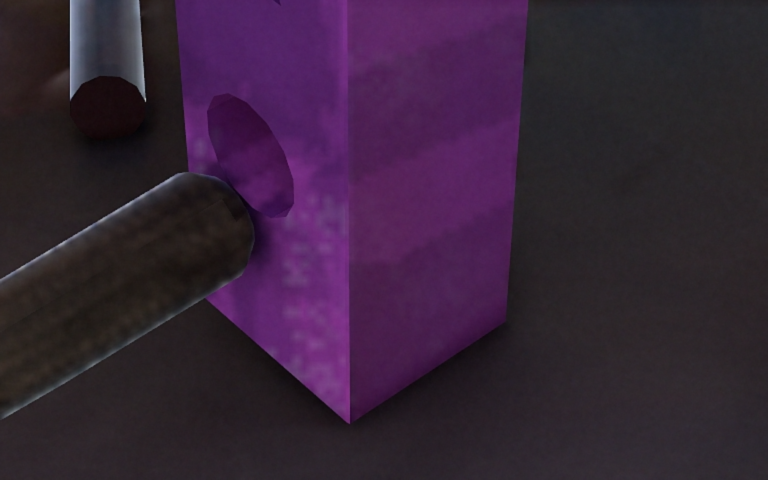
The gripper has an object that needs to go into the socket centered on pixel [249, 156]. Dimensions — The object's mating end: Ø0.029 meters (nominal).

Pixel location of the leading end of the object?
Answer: (229, 212)

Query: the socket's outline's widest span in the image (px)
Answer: 138 px

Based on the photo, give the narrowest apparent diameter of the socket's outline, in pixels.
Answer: 62 px

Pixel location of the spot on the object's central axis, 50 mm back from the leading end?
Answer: (59, 314)

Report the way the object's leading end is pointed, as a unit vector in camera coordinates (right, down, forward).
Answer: [0.75, -0.48, 0.46]

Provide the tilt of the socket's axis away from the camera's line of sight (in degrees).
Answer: 63°

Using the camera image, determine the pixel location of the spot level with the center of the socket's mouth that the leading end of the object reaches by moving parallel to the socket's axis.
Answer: (238, 207)

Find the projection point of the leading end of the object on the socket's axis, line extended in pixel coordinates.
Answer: (240, 161)

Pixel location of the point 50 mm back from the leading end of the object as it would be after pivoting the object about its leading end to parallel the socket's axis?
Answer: (58, 309)

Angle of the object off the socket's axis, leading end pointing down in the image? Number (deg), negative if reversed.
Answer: -1

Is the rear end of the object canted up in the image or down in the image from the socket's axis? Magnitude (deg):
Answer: down, 1°

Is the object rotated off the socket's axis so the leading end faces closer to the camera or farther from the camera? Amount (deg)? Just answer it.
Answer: closer, 1°

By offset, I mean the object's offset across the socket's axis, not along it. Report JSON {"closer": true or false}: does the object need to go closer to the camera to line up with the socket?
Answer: {"closer": true}

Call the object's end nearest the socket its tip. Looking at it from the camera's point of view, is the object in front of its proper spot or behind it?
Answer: behind
